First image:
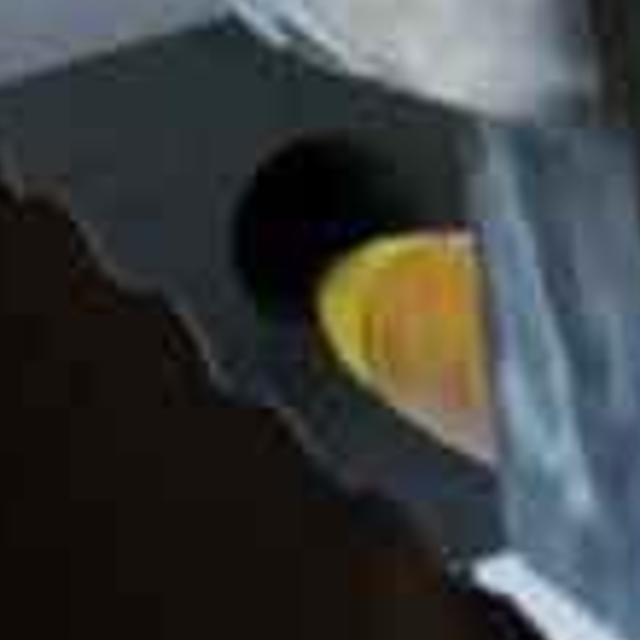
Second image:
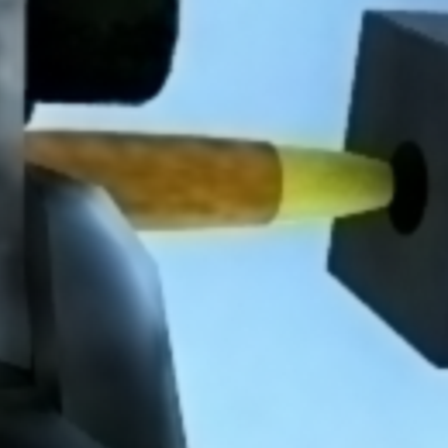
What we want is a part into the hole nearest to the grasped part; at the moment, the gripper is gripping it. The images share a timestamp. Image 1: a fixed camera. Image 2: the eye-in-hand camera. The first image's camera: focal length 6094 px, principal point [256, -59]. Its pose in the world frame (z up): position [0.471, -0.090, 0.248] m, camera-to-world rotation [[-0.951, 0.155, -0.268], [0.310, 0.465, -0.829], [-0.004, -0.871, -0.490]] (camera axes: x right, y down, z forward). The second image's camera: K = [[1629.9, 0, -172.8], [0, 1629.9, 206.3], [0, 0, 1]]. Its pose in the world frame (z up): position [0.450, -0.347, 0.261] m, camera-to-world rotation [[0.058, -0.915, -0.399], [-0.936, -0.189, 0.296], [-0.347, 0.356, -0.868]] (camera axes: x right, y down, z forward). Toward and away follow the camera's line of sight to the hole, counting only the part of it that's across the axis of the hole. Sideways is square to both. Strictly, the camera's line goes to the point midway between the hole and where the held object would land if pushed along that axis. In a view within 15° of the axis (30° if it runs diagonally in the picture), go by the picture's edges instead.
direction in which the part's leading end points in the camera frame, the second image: [1.00, 0.00, 0.09]
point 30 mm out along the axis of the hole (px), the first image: [510, 309]
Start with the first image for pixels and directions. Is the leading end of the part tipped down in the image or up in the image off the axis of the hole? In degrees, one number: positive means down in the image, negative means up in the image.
2
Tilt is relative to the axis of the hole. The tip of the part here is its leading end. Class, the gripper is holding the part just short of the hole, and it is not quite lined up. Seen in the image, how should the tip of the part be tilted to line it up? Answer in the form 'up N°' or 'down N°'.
up 2°
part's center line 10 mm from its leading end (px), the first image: [421, 319]
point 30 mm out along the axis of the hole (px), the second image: [152, 180]
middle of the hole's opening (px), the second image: [406, 187]
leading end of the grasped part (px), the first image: [361, 299]
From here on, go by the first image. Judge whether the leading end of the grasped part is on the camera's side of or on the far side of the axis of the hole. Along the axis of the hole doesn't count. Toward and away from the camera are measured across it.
far side
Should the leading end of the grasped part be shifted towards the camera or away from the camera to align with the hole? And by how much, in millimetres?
2.7 mm towards
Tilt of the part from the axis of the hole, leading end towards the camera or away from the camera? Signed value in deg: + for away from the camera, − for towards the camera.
0
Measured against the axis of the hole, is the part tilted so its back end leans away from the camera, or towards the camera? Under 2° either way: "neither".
neither
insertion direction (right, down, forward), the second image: [1.00, 0.03, 0.08]
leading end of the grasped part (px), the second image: [388, 184]
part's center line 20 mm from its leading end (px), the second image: [223, 183]
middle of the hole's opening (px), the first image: [331, 237]
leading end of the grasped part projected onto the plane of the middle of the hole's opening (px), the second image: [393, 184]
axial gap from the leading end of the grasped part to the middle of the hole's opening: 0.6 mm
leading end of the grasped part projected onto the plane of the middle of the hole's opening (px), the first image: [358, 297]
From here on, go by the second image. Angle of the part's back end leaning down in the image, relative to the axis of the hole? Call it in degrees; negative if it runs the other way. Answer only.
1
